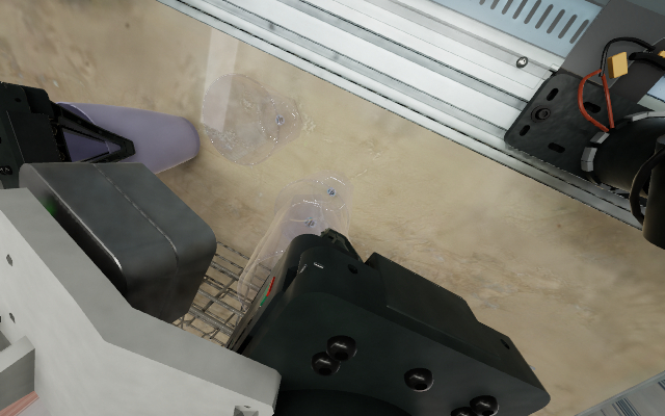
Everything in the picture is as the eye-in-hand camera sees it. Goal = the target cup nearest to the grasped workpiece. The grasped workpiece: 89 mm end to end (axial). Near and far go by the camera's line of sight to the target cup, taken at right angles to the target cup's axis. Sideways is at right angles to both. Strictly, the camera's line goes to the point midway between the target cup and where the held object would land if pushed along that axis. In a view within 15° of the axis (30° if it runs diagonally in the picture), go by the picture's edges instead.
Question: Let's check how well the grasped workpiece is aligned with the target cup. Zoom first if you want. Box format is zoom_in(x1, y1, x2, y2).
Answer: zoom_in(240, 130, 390, 280)
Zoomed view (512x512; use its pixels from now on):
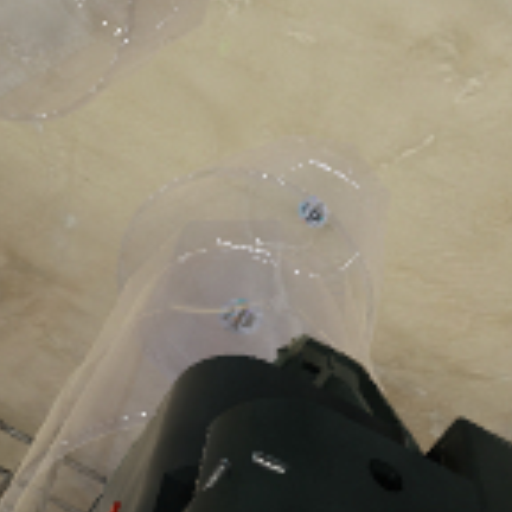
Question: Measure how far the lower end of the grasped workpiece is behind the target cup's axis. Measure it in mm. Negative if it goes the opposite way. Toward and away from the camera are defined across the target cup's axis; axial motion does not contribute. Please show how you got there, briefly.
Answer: Leading end at (241, 310), target cup at (239, 300)
Gap along the axis ≈ 12.2 mm
Pushed straight in, it lands at (254, 293)
Its miss has a component of 15.3 px toward the viewer
Scale that way ≈ 2.84 px/mm
Offset = 15.3 / 2.84 = 5.4 mm
Final answer: -5.4
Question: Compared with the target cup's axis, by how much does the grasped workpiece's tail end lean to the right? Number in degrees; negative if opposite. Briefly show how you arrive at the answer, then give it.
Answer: Leading end at (241, 310)
10 mm back along its center line: (238, 330)
If it were straight, that would be at (228, 325)
The difference has a component of 11.1 px to the right
At about 3.63 px/mm, that's 11.1 / 3.63 = 3.1 mm
Its tail end leans asin(3.1 / 10) = 18° that way, so its leading end points to the left
Final answer: 18
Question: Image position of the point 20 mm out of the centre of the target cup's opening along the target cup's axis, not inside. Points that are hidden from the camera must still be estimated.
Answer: (215, 330)
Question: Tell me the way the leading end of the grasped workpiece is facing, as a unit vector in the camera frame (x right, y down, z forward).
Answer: [-0.02, -0.52, 0.86]
